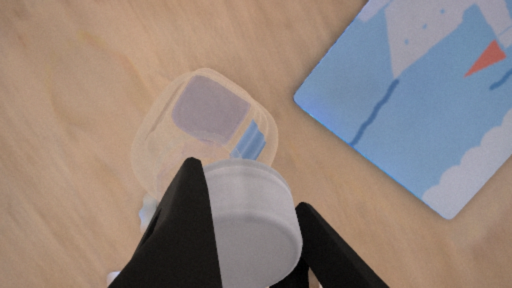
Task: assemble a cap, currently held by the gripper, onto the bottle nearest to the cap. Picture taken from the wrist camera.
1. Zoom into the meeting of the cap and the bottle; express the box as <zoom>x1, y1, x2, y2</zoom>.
<zoom>130, 8, 410, 288</zoom>
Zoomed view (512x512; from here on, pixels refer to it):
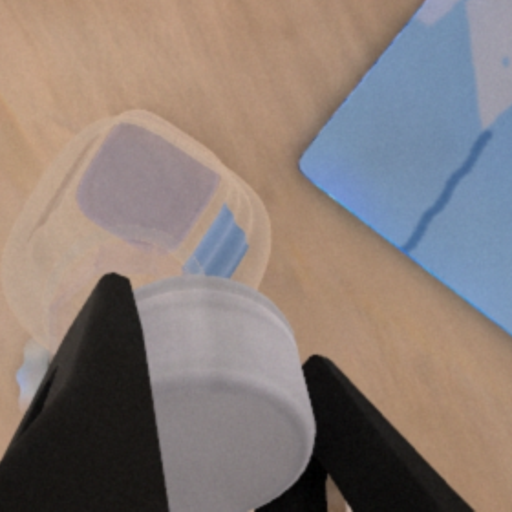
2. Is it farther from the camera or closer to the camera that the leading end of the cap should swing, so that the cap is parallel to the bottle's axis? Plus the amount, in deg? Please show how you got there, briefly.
Leading end at (192, 347)
20 mm back along its center line: (197, 449)
If it were straight, that would be at (197, 402)
The difference has a component of 52.7 px farther from the camera
At about 6.91 px/mm, that's 52.7 / 6.91 = 7.6 mm
Its back end leans asin(7.6 / 20) = 22° that way, so its leading end points closer to the camera
=> farther, 22°
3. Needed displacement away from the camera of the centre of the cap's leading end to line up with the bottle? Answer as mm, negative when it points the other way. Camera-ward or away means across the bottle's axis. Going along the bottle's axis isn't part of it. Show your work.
Leading end at (192, 347), bottle at (124, 337)
Gap along the axis ≈ 8.2 mm
Pushed straight on, it lands at (190, 329)
Its miss has a component of 10.1 px closer to the camera
Scale that way ≈ 5.56 px/mm
Offset = 10.1 / 5.56 = 1.8 mm
=> 1.8
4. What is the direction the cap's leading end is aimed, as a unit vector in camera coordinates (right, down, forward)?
[-0.08, -0.58, 0.81]
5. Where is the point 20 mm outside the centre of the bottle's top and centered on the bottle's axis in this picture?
(116, 387)
